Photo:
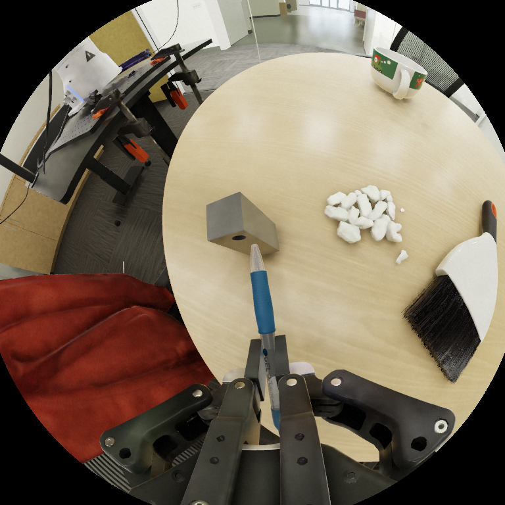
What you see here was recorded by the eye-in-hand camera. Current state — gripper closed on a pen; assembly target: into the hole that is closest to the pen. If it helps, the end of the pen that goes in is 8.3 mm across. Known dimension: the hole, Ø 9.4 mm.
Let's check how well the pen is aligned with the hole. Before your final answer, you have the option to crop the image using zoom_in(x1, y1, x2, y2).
zoom_in(190, 210, 290, 310)
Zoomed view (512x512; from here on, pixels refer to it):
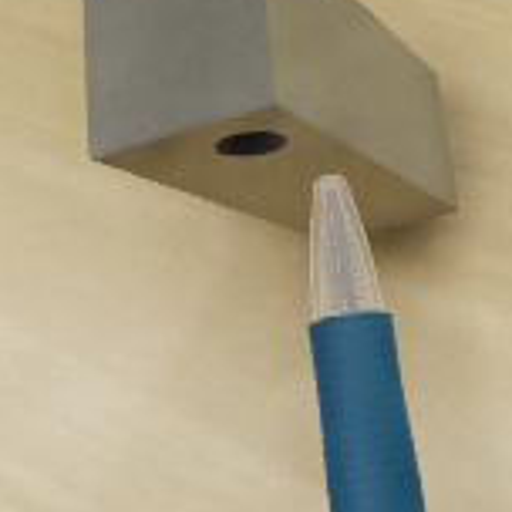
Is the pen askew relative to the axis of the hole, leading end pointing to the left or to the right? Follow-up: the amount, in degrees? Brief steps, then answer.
Leading end at (329, 178)
30 mm back along its center line: (365, 410)
If it were straight, that would be at (358, 411)
The difference has a component of 7.3 px to the right
At about 8.1 px/mm, that's 7.3 / 8.1 = 0.9 mm
Its back end leans asin(0.9 / 30) = 2° that way, so its leading end points to the left
So: 2 deg left
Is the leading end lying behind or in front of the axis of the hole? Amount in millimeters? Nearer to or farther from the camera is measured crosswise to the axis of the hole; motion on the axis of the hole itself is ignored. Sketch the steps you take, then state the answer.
Leading end at (329, 178), hole at (251, 144)
Gap along the axis ≈ 4.8 mm
Pushed straight in, it lands at (324, 143)
Its miss has a component of 7.7 px away from the viewer
Scale that way ≈ 2.48 px/mm
Offset = 7.7 / 2.48 = 3.1 mm
So: 3.1 mm behind
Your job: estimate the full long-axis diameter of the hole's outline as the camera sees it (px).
73
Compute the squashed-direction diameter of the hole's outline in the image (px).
24
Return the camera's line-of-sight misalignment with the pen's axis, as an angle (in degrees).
74
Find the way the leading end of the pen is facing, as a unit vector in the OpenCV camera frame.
[-0.15, -0.96, 0.23]
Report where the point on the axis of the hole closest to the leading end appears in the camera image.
(254, 180)
